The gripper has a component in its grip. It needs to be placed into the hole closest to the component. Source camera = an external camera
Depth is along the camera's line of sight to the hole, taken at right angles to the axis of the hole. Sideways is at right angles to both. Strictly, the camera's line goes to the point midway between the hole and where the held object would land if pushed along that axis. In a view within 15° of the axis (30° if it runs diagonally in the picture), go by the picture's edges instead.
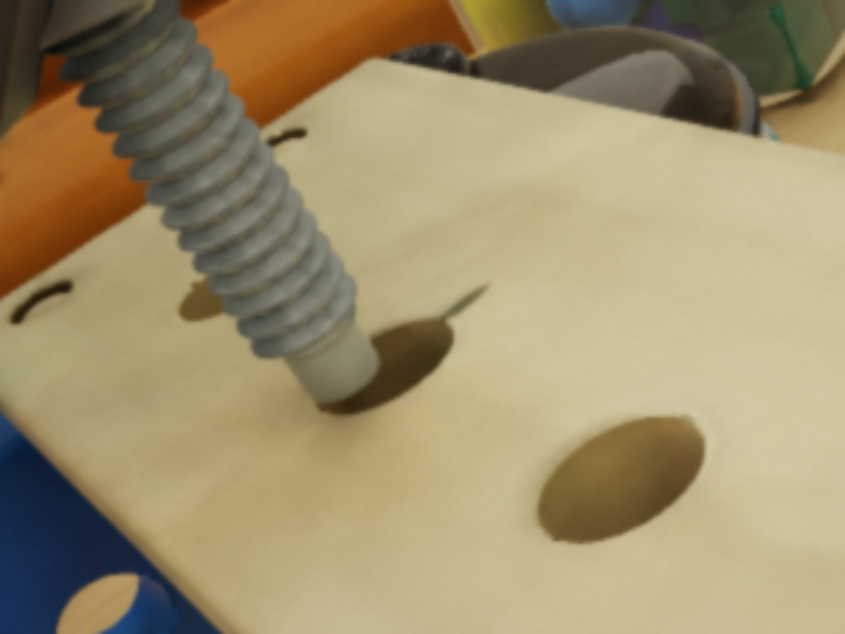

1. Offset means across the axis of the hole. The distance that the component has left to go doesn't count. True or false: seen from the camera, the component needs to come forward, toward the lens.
False
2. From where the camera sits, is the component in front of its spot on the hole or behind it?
in front
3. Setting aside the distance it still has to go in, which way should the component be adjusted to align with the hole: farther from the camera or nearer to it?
Farther
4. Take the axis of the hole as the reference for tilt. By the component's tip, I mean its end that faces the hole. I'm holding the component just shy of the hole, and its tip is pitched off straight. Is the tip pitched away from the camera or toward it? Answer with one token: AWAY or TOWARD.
AWAY
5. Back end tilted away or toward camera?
toward
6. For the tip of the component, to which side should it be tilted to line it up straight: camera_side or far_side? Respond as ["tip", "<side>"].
["tip", "camera_side"]
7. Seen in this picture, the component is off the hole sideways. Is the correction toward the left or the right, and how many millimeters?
Toward the right, 4 mm
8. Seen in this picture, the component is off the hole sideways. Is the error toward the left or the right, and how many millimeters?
Toward the left, 4 mm
